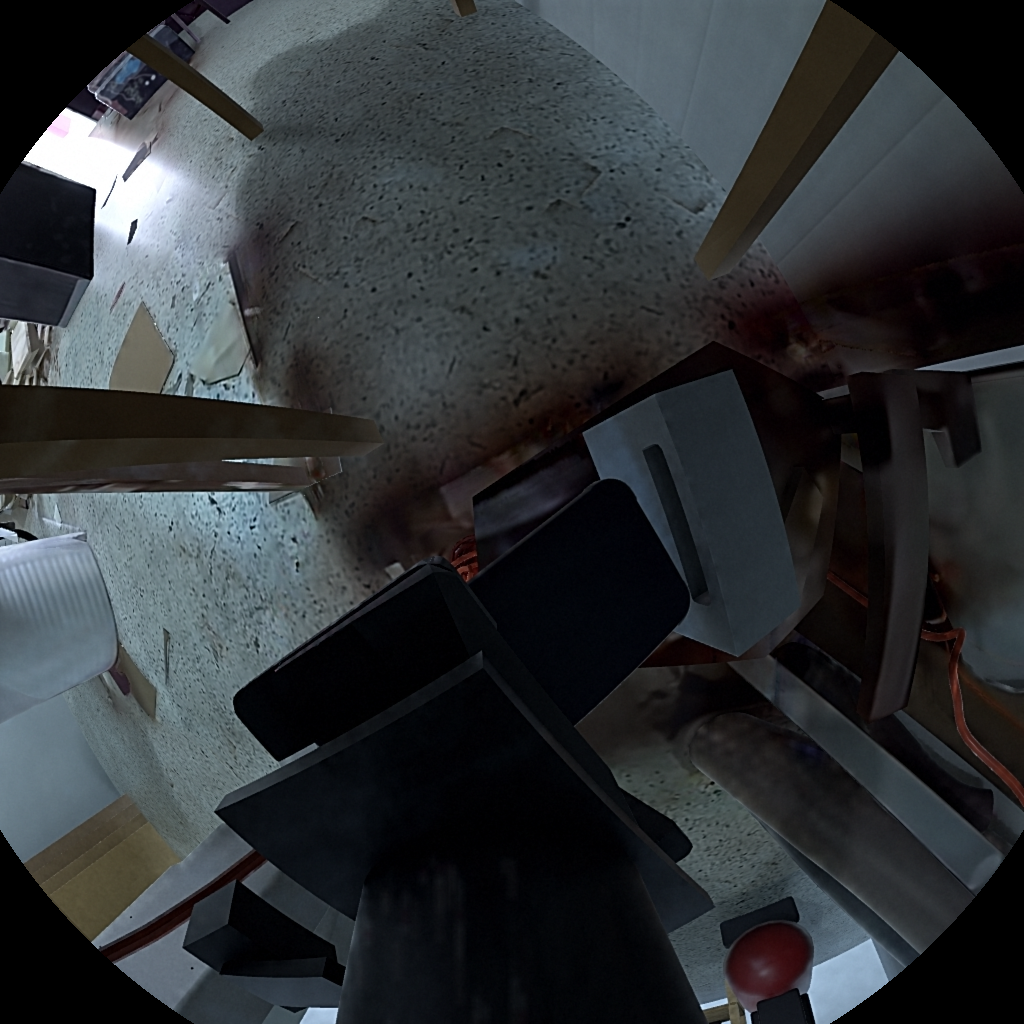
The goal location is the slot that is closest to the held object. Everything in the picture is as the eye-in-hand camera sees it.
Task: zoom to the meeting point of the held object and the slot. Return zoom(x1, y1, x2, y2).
zoom(340, 340, 700, 700)
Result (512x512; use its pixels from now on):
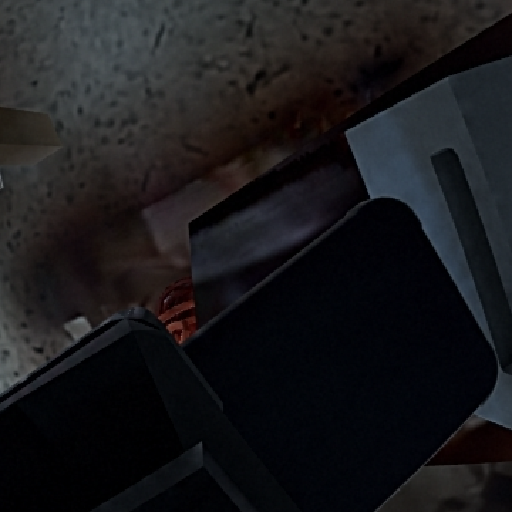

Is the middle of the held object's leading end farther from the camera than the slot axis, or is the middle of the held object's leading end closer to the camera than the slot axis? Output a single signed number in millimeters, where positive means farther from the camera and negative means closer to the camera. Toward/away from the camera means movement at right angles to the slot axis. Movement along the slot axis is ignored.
0.3

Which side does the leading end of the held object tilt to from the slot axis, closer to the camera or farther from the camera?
farther

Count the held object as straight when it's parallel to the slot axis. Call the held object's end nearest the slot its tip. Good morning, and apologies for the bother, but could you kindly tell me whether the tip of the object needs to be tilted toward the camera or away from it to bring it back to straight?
Toward

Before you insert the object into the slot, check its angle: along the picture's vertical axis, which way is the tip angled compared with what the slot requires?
Up

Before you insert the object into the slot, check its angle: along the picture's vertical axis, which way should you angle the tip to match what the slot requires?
Down

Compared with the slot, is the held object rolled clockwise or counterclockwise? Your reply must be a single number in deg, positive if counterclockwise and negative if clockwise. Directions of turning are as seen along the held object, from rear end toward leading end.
0

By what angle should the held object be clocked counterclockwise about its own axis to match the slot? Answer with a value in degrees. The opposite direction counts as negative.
0
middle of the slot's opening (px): x=482, y=267
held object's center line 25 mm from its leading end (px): x=401, y=330
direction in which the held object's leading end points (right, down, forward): [0.77, -0.56, 0.30]
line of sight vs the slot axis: 58°
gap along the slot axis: 14.6 mm
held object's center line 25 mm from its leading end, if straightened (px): x=390, y=315
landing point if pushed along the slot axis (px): x=482, y=267
